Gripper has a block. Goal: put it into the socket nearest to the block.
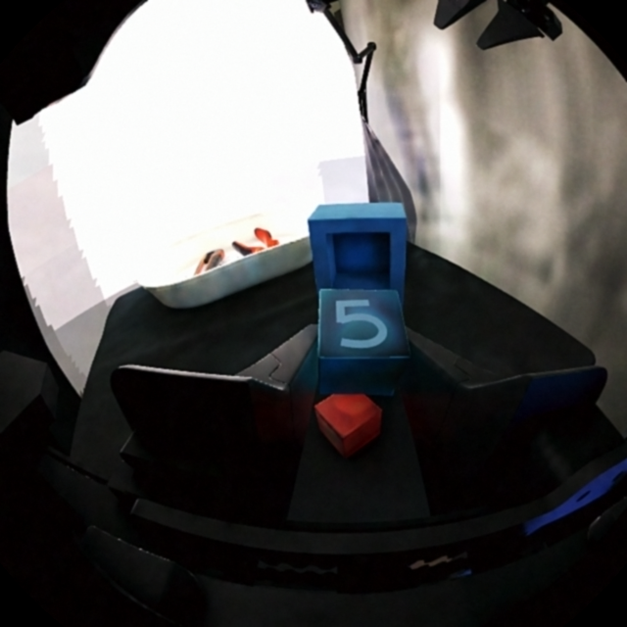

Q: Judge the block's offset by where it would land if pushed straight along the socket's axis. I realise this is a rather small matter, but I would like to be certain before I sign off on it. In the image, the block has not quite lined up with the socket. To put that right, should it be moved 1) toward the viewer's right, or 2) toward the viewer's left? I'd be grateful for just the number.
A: 2
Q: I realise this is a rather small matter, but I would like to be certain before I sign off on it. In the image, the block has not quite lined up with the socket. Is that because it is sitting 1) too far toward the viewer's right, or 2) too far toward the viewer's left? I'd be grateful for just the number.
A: 1
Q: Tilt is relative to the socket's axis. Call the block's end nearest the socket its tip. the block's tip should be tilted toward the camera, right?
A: no
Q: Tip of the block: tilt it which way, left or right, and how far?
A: 11° to the right
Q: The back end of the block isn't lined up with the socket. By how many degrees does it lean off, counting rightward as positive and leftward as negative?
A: +11°
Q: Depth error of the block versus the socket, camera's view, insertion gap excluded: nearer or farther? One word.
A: farther
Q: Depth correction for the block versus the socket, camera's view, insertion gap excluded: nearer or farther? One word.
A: nearer
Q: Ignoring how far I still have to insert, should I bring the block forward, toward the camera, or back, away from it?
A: I should bring it forward.
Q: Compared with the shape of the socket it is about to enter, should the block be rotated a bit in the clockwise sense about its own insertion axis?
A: No
